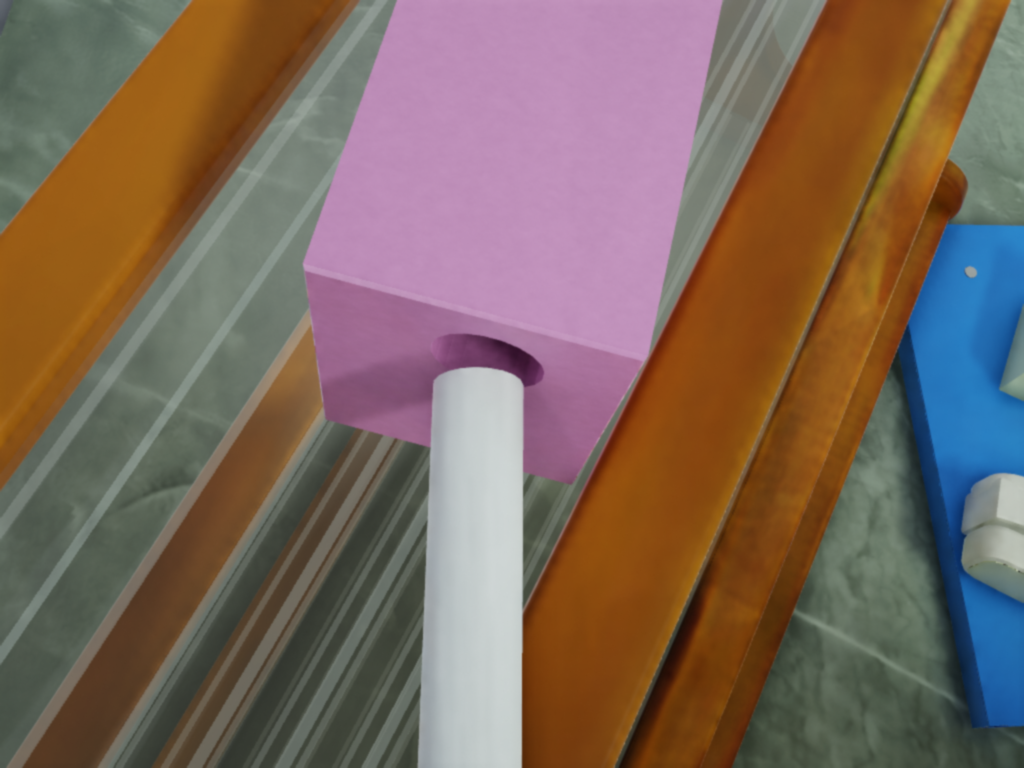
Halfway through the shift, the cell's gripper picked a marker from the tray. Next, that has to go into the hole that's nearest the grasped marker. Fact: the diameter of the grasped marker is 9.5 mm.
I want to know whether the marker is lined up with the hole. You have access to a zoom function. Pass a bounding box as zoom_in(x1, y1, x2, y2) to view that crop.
zoom_in(280, 260, 770, 750)
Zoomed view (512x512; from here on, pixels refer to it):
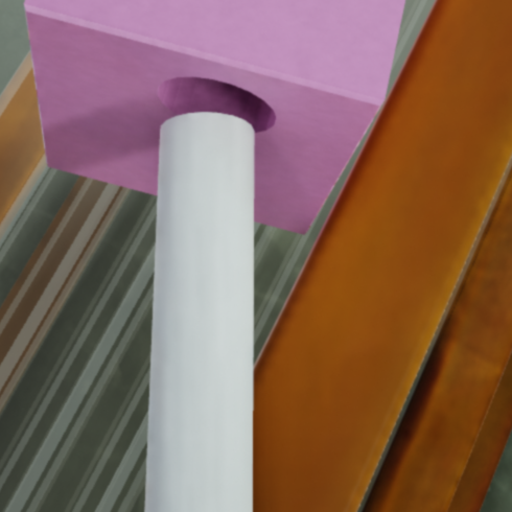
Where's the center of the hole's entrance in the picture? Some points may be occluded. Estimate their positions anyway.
(216, 106)
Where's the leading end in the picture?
(207, 131)
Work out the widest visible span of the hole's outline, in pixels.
123
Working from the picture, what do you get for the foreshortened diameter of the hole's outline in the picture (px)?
48
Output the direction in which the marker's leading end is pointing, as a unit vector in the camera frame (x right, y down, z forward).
[0.01, -0.92, 0.39]
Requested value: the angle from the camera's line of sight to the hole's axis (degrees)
66.9
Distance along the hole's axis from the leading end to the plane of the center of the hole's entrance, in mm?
2.9 mm
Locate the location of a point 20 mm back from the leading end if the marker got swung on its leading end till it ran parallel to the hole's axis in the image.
(155, 320)
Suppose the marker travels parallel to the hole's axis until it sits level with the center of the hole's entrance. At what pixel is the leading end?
(213, 106)
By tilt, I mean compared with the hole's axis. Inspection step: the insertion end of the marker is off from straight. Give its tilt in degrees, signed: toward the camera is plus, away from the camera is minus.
-2.0°
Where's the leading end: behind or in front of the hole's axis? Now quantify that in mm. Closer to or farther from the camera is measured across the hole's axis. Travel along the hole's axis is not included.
0.1 mm behind
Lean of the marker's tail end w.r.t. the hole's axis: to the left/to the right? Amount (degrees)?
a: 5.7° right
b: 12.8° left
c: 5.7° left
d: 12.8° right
d
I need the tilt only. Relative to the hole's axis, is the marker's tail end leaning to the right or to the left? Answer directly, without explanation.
right
